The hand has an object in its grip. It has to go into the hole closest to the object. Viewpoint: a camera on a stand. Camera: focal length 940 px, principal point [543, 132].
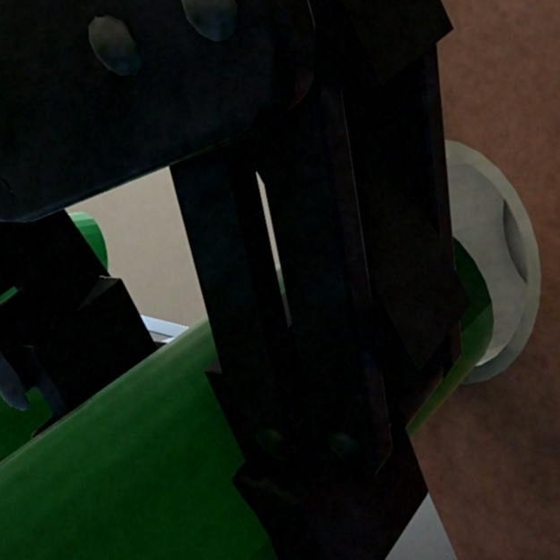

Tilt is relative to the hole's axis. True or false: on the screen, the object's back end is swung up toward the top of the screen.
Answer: False

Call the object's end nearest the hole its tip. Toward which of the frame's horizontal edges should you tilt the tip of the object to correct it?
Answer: Toward the bottom edge

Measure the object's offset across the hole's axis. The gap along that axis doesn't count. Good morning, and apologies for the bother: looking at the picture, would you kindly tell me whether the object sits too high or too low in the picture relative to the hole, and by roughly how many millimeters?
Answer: Too low, by 3 mm

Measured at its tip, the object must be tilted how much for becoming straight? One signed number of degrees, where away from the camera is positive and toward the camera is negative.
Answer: -4°
